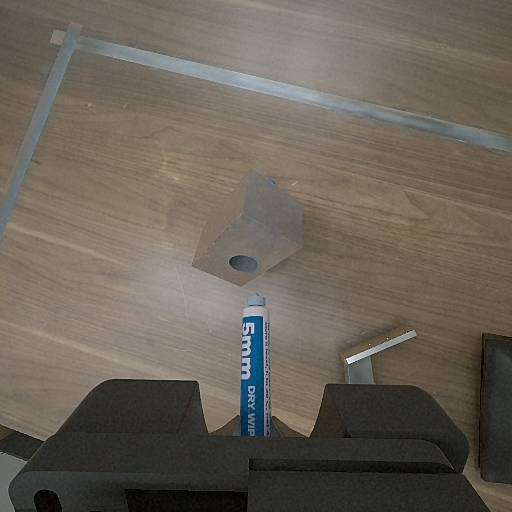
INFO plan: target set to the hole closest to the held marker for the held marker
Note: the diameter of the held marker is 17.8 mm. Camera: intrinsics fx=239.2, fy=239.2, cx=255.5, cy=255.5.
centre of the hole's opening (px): (243, 263)
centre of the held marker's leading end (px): (256, 292)
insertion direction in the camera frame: [0.10, -0.81, 0.58]
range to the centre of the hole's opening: 17.8 cm
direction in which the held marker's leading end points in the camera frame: [0.00, -0.90, 0.43]
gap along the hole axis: 22 mm
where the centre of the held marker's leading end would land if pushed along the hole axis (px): (259, 266)
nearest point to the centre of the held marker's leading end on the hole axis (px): (239, 290)
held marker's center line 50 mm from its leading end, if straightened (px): (247, 371)
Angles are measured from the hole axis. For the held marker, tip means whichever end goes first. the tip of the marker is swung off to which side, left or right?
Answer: left
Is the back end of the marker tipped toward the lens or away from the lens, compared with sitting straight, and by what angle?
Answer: Away from the lens, 10°
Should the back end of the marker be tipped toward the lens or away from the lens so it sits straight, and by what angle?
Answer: Toward the lens, 10°
